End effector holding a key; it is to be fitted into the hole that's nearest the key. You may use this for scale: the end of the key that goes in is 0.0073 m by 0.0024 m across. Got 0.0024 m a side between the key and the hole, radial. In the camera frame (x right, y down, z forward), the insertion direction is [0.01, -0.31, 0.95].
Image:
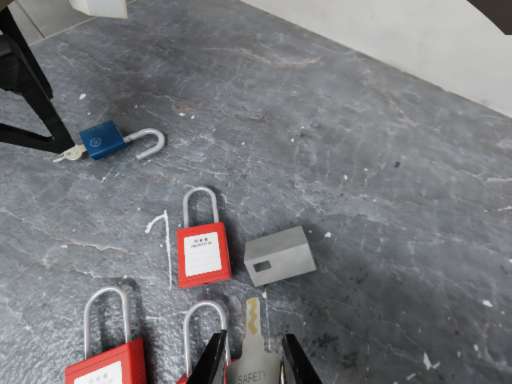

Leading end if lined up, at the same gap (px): (263, 301)

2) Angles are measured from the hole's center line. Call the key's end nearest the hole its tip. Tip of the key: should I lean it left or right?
Right.

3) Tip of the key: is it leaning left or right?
Left.
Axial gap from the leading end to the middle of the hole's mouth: 30.9 mm
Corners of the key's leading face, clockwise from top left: (246, 299), (258, 296), (259, 299), (247, 302)
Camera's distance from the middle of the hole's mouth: 15.7 cm

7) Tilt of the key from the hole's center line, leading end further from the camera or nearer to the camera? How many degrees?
0 deg
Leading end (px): (252, 299)
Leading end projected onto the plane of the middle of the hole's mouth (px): (254, 264)
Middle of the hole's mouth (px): (262, 266)
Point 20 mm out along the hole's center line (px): (262, 287)
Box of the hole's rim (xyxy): [252, 260, 271, 272]

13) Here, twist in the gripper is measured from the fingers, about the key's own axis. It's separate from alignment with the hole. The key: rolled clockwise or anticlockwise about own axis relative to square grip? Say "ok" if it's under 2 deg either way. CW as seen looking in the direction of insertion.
Anticlockwise
